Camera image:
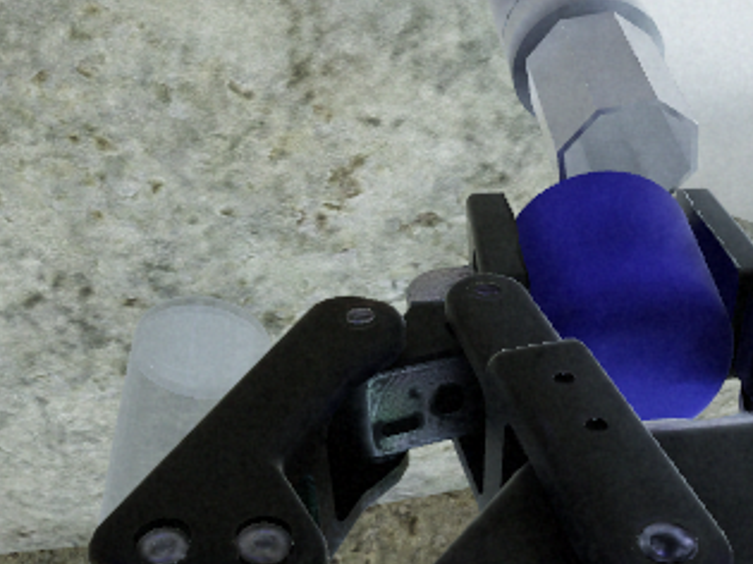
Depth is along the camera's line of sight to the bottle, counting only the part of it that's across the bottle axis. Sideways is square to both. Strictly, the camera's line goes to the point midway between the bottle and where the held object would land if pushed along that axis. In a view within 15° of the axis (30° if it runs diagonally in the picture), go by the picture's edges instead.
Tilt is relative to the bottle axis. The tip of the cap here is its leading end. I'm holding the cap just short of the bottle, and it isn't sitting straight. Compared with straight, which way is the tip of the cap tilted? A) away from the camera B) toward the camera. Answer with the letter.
A
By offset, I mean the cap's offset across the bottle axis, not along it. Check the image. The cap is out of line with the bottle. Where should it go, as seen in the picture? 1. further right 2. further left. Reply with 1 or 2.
1
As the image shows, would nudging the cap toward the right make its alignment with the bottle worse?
No
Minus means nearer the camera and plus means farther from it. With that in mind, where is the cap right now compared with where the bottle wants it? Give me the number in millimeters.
+5.4 mm
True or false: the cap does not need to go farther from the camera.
True
